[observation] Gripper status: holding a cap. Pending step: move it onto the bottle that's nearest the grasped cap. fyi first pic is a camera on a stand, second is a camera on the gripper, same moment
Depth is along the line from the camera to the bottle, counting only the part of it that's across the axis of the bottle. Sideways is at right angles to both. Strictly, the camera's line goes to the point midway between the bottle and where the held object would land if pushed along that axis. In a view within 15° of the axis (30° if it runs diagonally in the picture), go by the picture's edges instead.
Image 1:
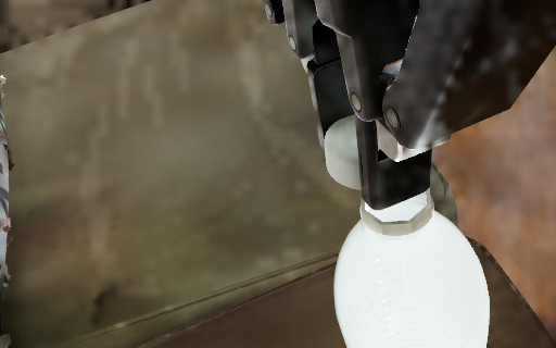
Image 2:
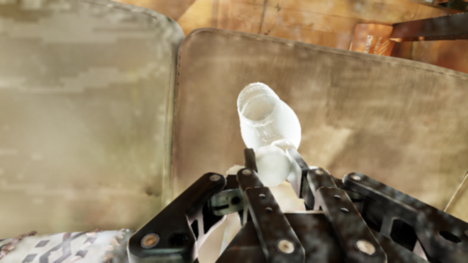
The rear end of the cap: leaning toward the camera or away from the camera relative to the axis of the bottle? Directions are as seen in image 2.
Toward
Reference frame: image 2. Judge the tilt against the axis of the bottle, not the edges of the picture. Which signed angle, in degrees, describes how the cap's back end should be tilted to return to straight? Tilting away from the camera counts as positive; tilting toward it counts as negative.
+6°
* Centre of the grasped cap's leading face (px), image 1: (368, 161)
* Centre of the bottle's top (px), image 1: (394, 197)
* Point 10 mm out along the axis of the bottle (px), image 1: (391, 176)
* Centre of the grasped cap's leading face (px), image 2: (268, 162)
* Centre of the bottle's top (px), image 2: (283, 156)
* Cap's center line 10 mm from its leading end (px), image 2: (271, 168)
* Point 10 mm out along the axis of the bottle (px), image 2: (286, 162)
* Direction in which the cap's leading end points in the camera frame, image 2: [-0.02, -0.26, 0.97]
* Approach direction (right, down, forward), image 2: [-0.01, -0.37, 0.93]
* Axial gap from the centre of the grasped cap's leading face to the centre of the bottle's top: 7.7 mm
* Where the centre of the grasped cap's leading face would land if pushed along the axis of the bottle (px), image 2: (267, 158)
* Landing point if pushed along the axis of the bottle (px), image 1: (371, 177)
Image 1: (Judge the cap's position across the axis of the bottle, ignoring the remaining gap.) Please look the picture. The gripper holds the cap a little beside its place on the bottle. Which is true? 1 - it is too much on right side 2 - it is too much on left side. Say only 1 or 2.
2
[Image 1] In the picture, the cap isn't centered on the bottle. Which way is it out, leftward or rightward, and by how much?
Leftward, 6.7 mm
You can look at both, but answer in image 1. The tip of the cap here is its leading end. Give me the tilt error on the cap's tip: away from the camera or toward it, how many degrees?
Toward the camera, 2°
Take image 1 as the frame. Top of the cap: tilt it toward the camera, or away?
Toward
